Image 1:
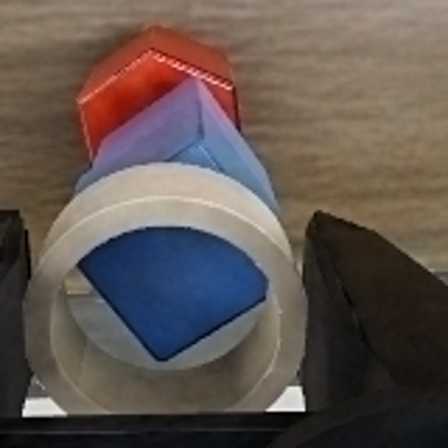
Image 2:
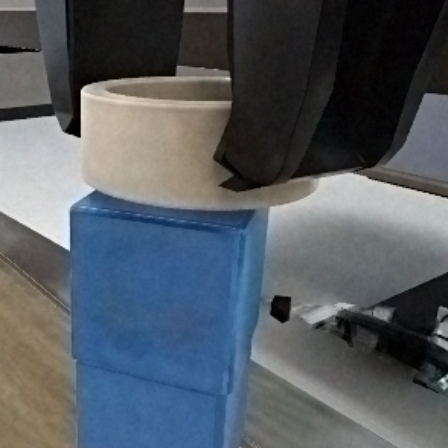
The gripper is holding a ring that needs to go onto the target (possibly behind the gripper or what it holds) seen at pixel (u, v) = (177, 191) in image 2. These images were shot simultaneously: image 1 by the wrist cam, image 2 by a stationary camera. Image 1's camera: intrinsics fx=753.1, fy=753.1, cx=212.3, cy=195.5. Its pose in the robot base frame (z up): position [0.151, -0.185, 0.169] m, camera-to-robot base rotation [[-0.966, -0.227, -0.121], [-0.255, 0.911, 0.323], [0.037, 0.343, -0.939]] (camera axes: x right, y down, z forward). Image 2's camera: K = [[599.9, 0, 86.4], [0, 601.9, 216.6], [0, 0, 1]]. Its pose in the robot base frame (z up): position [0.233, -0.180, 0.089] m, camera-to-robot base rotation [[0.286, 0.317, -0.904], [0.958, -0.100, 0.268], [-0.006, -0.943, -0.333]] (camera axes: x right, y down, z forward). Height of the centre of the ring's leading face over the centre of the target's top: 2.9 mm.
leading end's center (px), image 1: (167, 282)
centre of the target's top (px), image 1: (179, 260)
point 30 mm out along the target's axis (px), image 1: (178, 361)
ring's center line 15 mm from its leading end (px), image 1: (166, 331)
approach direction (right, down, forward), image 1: [-0.04, -0.34, 0.94]
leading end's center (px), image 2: (196, 176)
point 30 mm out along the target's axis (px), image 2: (185, 14)
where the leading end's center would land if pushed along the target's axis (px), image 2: (195, 191)
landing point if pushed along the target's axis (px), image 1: (167, 274)
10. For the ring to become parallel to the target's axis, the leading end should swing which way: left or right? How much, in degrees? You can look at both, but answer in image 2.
0°
